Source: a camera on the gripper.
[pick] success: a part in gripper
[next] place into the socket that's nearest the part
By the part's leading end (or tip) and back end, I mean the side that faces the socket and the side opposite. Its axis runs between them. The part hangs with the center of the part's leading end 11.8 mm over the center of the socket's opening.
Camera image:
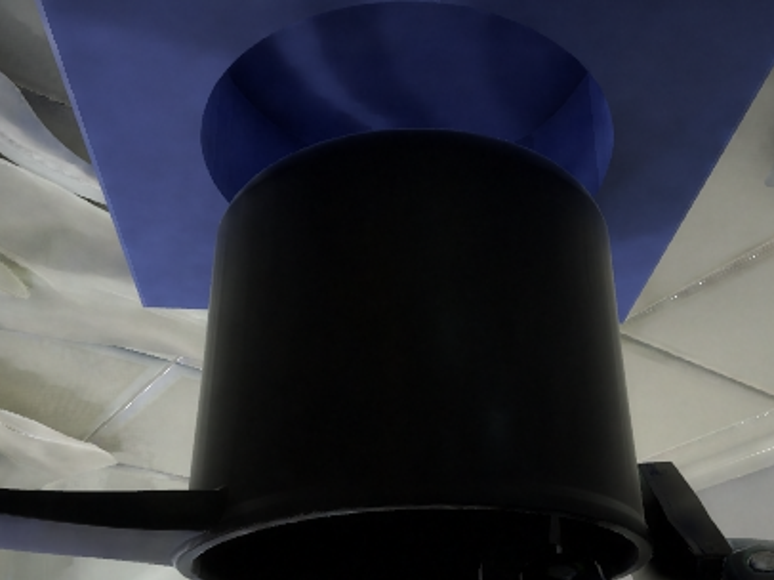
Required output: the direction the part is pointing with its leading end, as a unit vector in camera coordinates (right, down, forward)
[-0.05, -0.94, 0.33]
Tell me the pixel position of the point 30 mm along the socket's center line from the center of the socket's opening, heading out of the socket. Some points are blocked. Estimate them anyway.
[413, 308]
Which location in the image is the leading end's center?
[412, 240]
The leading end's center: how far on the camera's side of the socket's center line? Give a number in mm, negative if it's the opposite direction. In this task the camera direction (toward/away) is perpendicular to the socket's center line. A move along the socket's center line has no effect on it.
-7
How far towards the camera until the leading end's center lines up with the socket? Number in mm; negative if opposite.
7
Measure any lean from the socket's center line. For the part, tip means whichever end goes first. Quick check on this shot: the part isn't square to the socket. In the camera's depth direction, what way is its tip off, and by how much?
Toward the camera, 2°
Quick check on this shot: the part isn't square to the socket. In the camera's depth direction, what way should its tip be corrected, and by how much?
Away from the camera, 2°
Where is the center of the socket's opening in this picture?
[410, 164]
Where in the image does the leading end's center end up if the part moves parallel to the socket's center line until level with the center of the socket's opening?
[411, 186]
